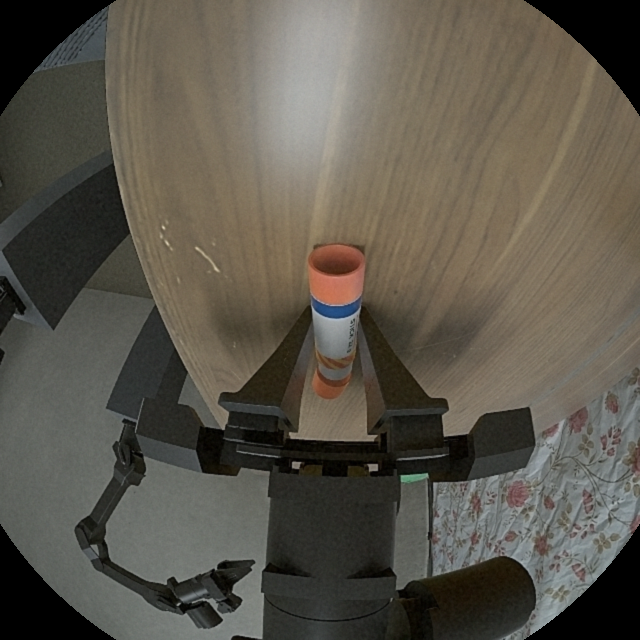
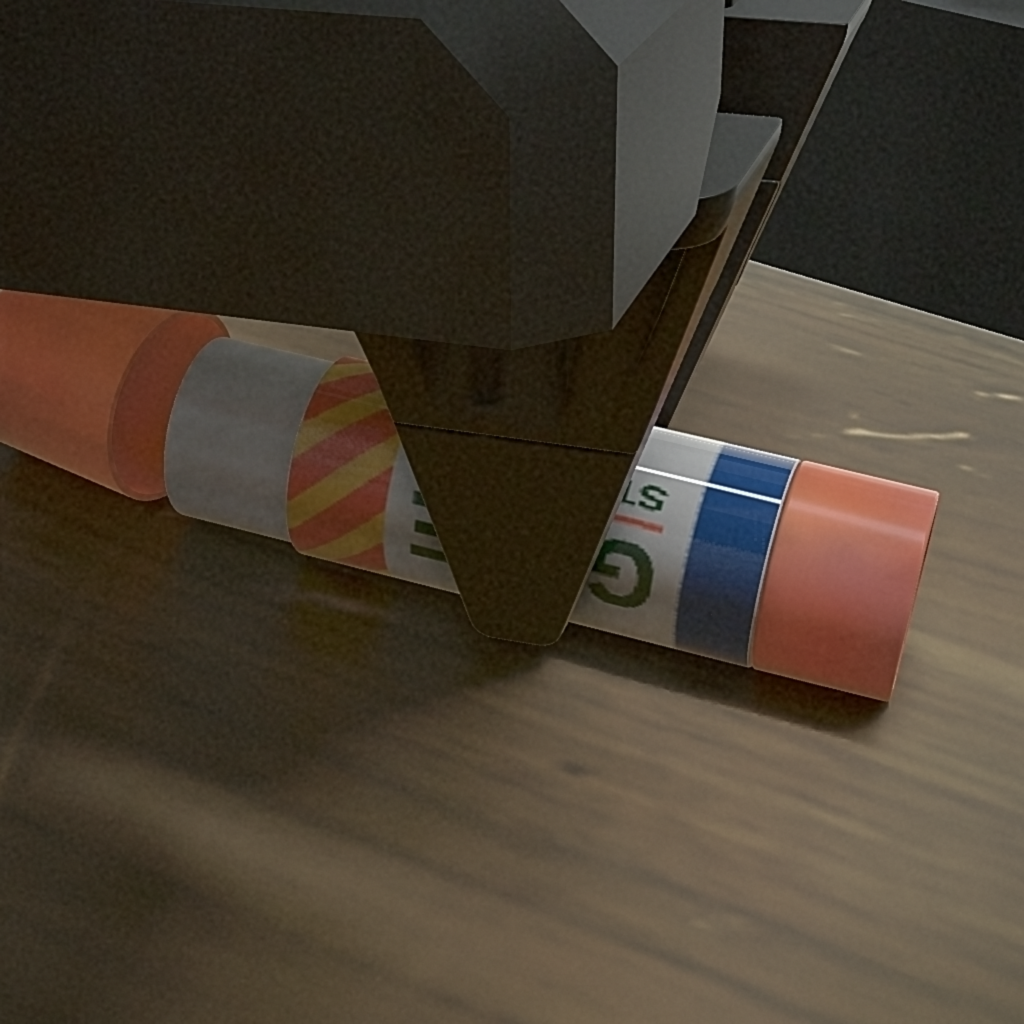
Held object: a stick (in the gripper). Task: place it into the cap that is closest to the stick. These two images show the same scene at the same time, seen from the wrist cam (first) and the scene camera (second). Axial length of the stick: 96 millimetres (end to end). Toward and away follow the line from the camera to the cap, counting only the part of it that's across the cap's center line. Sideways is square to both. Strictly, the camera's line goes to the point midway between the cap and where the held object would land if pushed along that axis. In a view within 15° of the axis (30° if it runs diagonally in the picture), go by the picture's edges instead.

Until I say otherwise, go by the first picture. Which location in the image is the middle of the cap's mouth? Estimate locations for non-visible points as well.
(334, 370)
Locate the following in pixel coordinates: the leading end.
(335, 365)
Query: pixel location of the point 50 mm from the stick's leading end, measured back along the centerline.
(336, 322)
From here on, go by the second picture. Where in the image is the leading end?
(205, 426)
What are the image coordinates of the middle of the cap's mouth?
(174, 405)
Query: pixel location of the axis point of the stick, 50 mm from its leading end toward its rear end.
(559, 511)
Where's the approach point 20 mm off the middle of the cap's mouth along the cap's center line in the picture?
(295, 452)
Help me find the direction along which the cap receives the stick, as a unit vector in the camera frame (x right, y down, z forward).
[-0.86, -0.33, 0.38]
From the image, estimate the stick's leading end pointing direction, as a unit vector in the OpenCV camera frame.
[-0.95, -0.23, 0.22]
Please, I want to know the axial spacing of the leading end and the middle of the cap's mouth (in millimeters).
5 mm
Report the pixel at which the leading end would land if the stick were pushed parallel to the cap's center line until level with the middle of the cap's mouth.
(175, 414)
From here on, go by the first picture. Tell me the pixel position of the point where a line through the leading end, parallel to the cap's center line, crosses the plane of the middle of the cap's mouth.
(333, 369)
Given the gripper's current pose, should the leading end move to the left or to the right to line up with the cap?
right
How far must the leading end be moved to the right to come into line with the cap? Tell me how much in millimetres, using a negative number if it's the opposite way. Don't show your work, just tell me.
1
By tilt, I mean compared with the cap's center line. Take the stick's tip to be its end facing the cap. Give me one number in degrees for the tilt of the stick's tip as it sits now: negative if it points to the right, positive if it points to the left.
-11°
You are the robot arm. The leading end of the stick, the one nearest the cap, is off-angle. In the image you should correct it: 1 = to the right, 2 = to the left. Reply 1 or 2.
2
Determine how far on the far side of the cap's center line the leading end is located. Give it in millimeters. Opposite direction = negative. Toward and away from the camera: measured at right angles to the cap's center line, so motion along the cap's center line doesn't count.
1
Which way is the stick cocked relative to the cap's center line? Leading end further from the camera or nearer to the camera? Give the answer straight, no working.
further
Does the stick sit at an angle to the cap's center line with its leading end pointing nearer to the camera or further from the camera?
further
